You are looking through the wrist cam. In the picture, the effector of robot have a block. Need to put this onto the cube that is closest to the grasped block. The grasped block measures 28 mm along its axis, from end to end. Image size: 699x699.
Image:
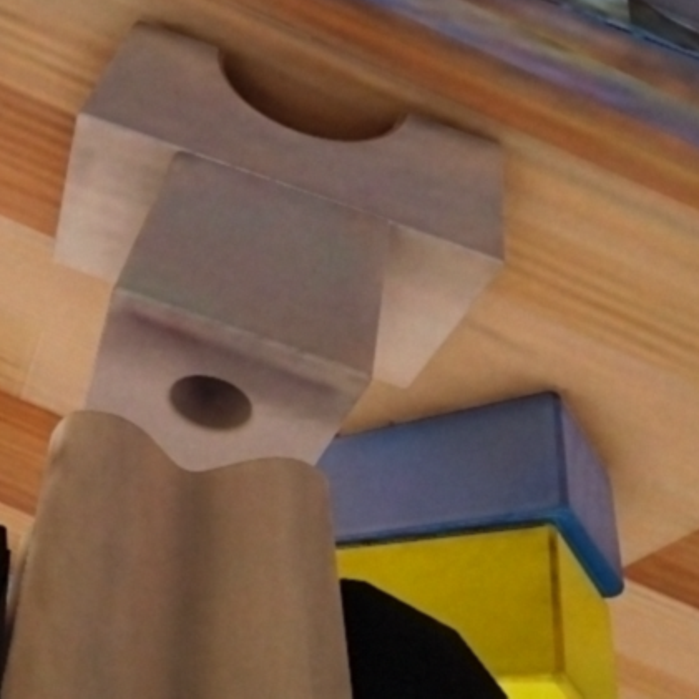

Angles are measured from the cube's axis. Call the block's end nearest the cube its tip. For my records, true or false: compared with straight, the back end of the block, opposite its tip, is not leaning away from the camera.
True

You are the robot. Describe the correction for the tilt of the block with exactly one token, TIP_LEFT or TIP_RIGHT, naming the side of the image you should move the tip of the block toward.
TIP_RIGHT

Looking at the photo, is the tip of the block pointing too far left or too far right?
It's pointing too far left.

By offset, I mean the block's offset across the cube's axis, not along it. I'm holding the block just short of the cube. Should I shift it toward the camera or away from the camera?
I should shift it away from the camera.

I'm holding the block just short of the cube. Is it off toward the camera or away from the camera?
It's off toward the camera.

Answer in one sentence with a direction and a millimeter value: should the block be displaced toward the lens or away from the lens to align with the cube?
It should be displaced 13.9 mm away from the lens.

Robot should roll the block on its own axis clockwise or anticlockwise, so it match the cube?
anticlockwise

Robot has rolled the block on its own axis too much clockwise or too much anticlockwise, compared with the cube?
clockwise
